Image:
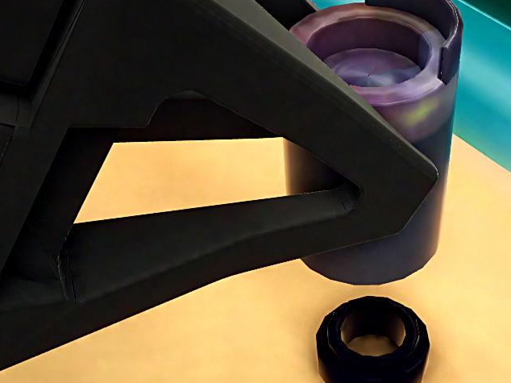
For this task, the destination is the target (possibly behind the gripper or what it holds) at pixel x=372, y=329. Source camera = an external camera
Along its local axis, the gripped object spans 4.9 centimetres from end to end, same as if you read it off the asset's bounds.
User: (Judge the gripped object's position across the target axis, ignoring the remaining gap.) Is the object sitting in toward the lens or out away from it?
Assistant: out
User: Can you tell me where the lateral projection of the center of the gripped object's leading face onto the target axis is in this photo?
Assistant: (374, 242)
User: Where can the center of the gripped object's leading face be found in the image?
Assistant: (365, 230)
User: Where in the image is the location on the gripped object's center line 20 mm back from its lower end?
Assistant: (366, 154)
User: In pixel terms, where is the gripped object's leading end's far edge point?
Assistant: (366, 179)
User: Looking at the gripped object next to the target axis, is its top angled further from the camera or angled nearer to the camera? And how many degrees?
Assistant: 1° nearer
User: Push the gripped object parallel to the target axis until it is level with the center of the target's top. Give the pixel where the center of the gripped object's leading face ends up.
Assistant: (364, 317)
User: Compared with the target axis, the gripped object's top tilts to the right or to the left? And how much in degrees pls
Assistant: 0°
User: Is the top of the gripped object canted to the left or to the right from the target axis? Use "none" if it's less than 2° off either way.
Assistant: none
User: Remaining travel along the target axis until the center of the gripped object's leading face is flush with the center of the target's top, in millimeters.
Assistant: 27 mm
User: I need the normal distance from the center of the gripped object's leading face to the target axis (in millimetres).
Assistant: 4
